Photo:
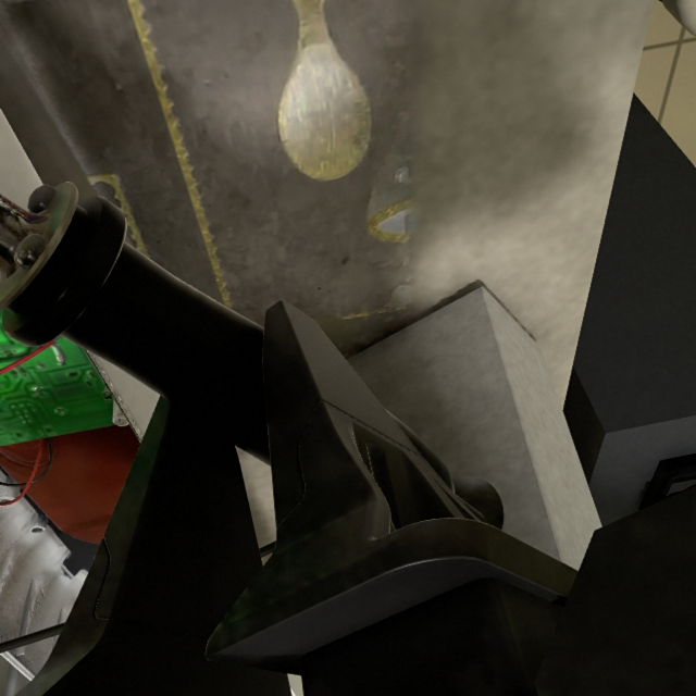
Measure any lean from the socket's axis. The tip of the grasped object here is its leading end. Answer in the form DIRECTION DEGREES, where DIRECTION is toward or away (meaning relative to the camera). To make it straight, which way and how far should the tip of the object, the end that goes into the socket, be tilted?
away 4.1
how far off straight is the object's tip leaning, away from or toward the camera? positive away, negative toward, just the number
-4.1°
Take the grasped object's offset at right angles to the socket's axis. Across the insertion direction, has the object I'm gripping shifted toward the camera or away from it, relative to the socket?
It has shifted toward the camera.
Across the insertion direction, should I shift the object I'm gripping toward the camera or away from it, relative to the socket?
I should shift it away from the camera.
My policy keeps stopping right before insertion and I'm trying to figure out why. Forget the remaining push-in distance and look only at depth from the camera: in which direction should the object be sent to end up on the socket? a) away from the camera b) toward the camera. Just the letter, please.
a
